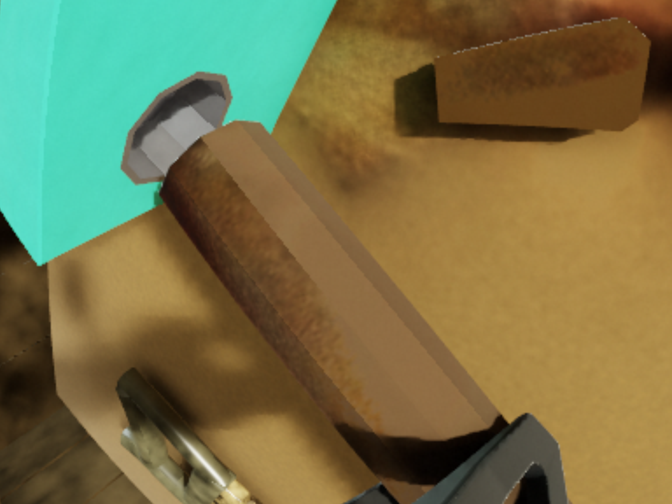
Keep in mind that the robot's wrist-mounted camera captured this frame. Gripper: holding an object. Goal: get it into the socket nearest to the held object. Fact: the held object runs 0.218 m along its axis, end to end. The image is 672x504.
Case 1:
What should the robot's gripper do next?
Tilt the object's tail end 8 degrees up in the image, pivoting on its leading end. Move the object 1.7 mm toward the camera. Then push it straight in.
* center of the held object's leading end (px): (211, 163)
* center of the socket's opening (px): (179, 130)
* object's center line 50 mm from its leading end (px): (321, 304)
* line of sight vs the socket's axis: 60 degrees
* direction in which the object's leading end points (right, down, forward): [-0.62, -0.76, 0.21]
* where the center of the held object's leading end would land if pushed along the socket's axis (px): (180, 133)
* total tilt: 8 degrees
